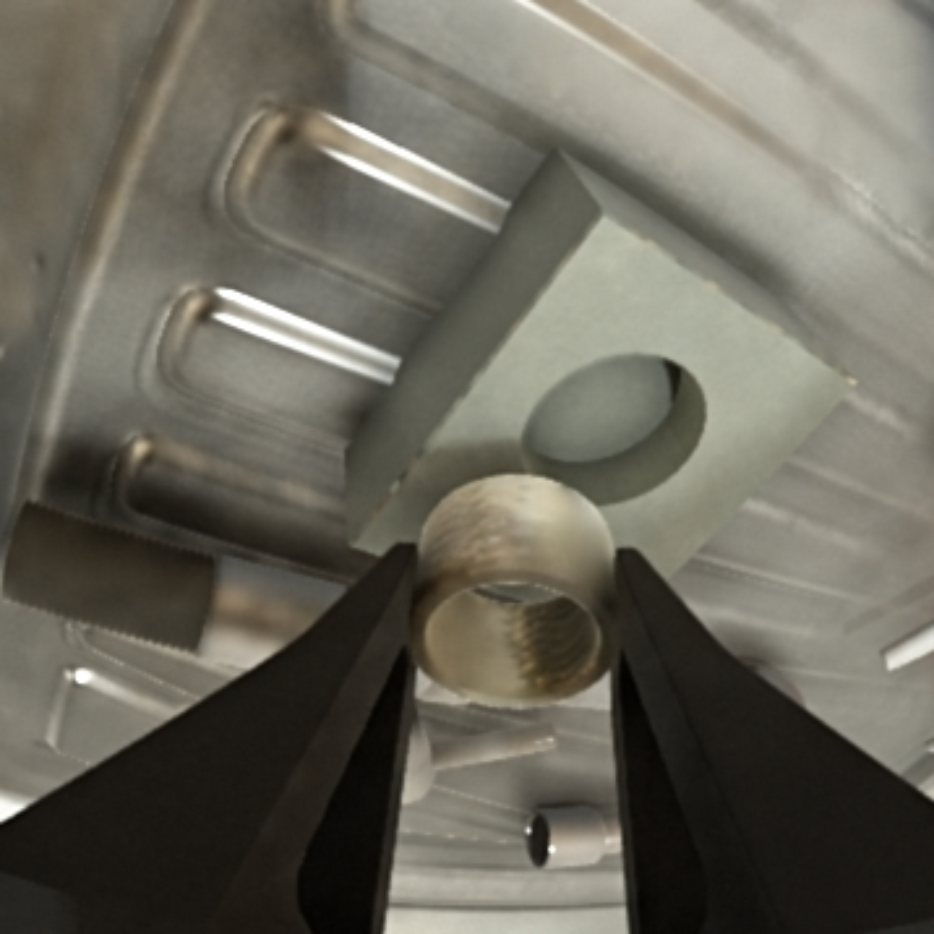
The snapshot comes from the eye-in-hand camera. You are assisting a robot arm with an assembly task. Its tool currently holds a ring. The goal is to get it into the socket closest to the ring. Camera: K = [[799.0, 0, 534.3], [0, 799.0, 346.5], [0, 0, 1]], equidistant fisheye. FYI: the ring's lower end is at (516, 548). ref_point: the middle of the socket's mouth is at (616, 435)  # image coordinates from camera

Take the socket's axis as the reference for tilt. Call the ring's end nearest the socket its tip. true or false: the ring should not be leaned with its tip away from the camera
true

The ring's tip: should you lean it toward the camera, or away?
toward

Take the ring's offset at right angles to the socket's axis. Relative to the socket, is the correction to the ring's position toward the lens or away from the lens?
Toward the lens
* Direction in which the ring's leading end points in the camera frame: [0.01, -0.46, 0.89]
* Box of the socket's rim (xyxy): [520, 354, 706, 506]
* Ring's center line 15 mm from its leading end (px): (513, 618)
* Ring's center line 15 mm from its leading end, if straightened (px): (537, 623)
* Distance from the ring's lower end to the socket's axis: 21.3 mm
